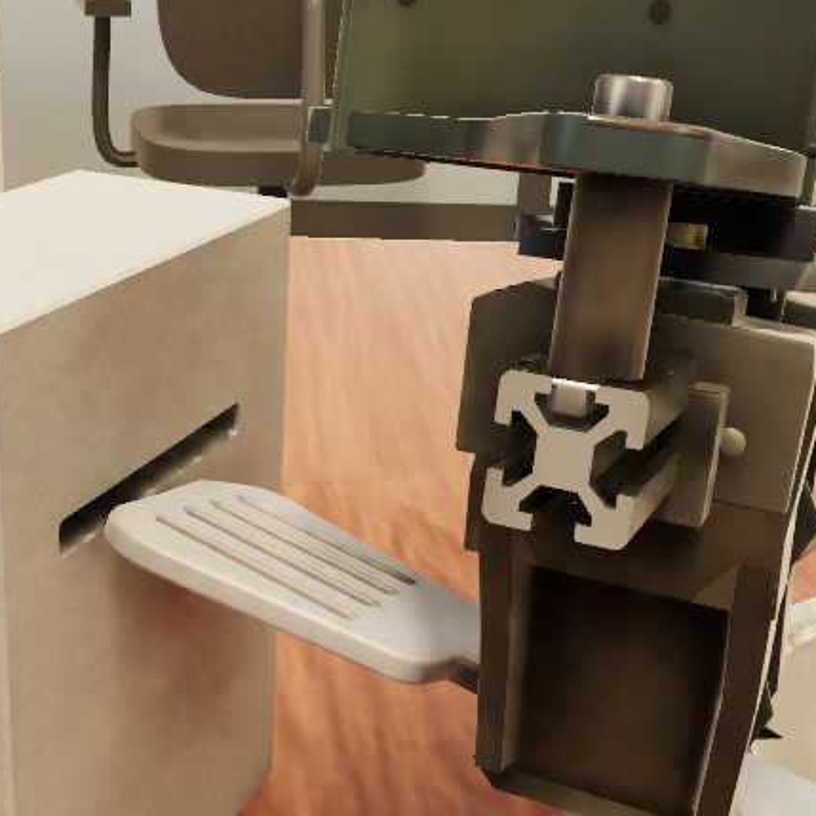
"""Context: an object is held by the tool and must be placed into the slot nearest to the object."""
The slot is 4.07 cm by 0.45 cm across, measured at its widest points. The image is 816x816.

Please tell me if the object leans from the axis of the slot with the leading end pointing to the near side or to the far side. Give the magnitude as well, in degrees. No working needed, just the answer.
4 deg to the near side

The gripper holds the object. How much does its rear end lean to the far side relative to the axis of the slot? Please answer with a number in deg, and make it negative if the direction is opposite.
4

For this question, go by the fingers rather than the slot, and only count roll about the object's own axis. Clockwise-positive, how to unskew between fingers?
-5°

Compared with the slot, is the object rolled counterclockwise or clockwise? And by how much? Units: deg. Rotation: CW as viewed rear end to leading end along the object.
17 deg clockwise

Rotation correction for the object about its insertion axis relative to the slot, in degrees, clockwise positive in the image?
-17

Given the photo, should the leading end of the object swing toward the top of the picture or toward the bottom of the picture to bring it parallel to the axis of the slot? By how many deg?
12 deg down

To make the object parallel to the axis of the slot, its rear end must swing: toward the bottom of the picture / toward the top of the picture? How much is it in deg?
12 deg up

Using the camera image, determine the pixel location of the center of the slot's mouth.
[158, 472]

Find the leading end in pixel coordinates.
[158, 497]

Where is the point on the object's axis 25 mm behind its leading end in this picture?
[341, 591]

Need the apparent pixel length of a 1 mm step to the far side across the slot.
4.0

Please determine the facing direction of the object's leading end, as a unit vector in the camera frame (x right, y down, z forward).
[-0.85, -0.38, 0.35]

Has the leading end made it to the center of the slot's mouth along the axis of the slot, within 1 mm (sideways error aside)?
yes

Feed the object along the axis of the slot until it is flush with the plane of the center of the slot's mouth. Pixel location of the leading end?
[154, 496]

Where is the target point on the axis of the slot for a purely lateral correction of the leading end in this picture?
[162, 473]
